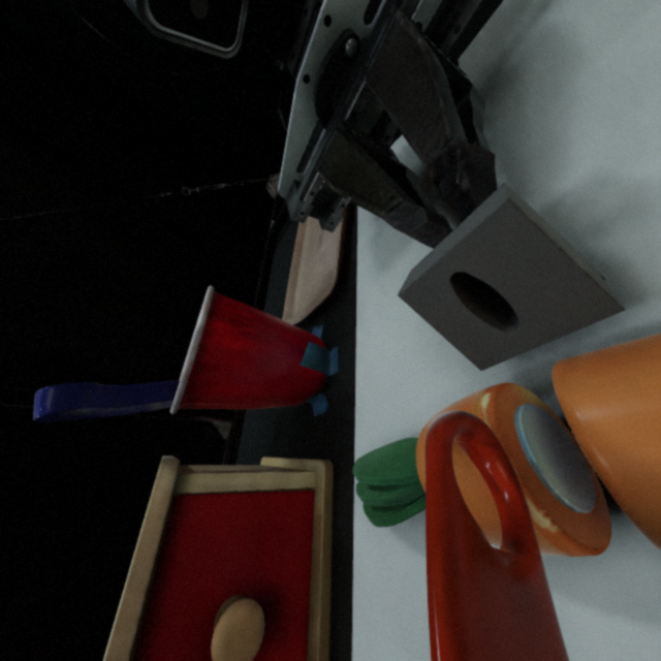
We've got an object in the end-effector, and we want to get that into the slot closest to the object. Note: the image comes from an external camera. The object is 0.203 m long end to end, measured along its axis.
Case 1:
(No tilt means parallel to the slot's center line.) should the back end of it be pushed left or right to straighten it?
left

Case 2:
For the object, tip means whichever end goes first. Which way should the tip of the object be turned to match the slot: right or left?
Right

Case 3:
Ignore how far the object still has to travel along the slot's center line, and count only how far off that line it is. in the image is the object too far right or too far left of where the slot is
too far left

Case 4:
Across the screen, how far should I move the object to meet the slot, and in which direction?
3 mm to the right

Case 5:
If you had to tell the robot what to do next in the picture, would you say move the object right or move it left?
I'd say move it right.

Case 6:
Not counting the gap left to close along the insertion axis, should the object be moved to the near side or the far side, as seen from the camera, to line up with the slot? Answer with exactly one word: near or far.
near

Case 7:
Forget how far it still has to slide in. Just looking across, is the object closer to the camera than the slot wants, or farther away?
farther away

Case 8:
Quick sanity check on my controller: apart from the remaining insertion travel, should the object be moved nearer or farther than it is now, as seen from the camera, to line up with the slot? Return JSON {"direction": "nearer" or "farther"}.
{"direction": "nearer"}
